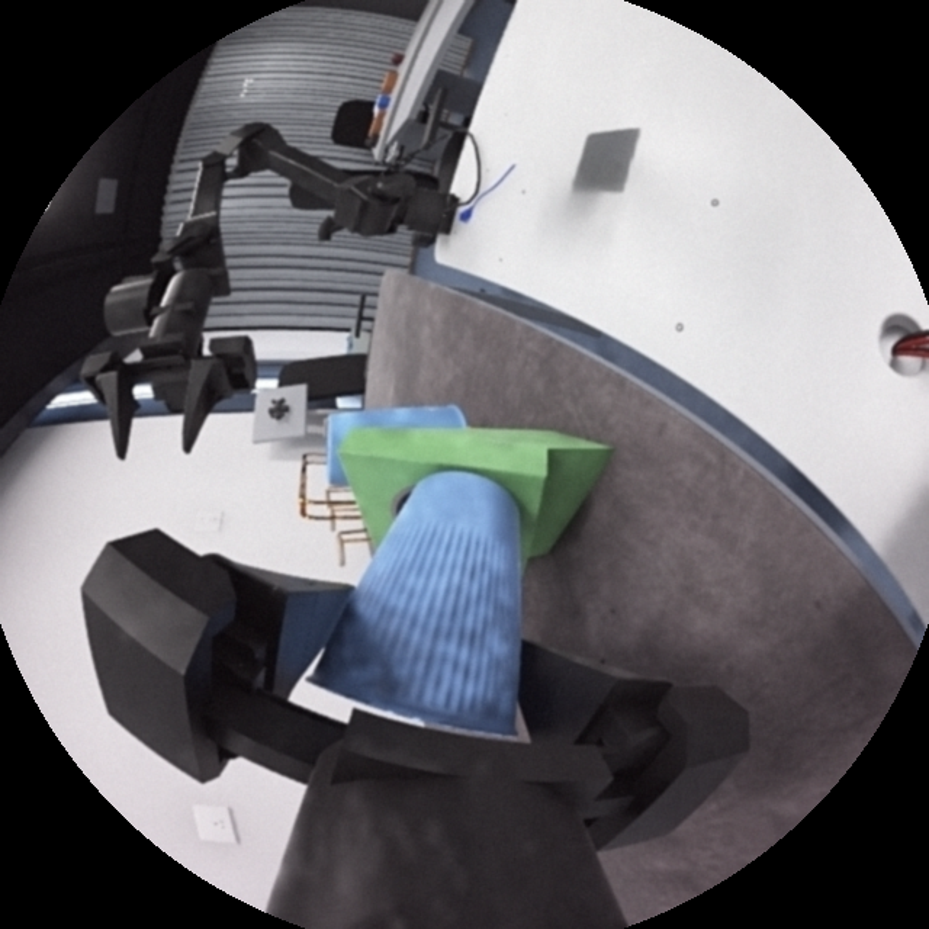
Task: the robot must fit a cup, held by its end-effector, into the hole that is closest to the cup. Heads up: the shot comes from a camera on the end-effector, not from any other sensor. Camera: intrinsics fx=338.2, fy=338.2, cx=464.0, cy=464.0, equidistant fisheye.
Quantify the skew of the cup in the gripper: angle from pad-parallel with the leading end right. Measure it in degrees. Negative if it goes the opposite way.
0.8

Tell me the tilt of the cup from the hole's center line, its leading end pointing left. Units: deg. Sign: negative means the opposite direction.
-0.2

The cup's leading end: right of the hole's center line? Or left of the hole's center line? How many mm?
Right, 6.9 mm

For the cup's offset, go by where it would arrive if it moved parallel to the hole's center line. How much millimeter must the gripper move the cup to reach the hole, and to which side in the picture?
6.9 mm to the left

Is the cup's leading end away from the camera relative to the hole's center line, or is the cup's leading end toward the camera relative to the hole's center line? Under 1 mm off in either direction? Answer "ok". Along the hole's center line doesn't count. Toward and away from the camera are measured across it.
Toward

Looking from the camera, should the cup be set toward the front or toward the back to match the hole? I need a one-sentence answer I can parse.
It should be set toward the back.

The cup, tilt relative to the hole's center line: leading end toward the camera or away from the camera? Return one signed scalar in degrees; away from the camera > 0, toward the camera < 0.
-0.1

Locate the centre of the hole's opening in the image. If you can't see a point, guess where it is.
(447, 524)

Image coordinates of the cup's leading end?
(465, 508)

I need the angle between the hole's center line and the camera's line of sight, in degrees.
56.1 degrees

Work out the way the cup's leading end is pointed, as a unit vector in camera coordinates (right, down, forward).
[0.20, -0.69, 0.70]

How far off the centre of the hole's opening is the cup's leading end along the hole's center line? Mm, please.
2.2 mm

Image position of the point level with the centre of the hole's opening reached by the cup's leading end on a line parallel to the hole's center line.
(465, 505)
